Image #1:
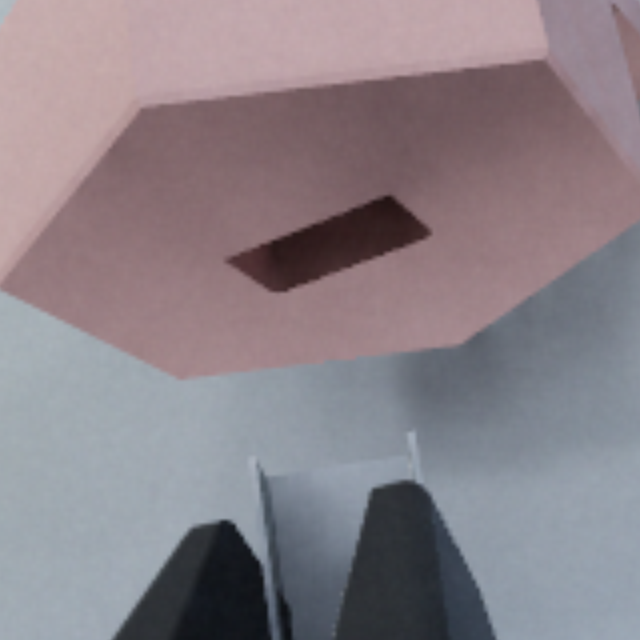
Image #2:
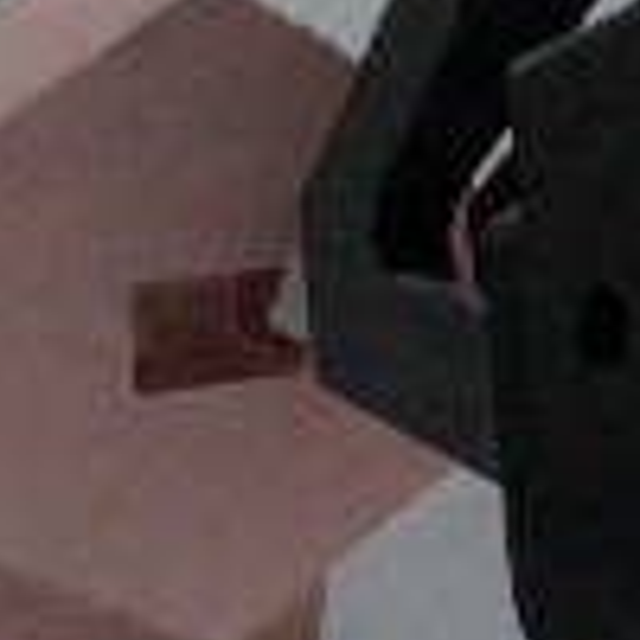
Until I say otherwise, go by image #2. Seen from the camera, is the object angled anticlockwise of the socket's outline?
No
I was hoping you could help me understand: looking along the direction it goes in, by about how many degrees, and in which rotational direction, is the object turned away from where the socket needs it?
22.0° clockwise
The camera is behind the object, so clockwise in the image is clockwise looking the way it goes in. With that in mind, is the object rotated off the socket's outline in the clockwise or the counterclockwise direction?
It's rotated off in the clockwise direction.
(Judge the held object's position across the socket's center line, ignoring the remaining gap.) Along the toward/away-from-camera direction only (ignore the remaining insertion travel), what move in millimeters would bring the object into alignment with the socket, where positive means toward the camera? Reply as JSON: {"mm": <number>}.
{"mm": -2.7}
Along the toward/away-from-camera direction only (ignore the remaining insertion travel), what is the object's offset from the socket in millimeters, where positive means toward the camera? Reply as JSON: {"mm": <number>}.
{"mm": 2.7}
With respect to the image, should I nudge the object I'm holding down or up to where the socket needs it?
down
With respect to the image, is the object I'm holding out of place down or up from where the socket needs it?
up
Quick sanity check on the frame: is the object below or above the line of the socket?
Above
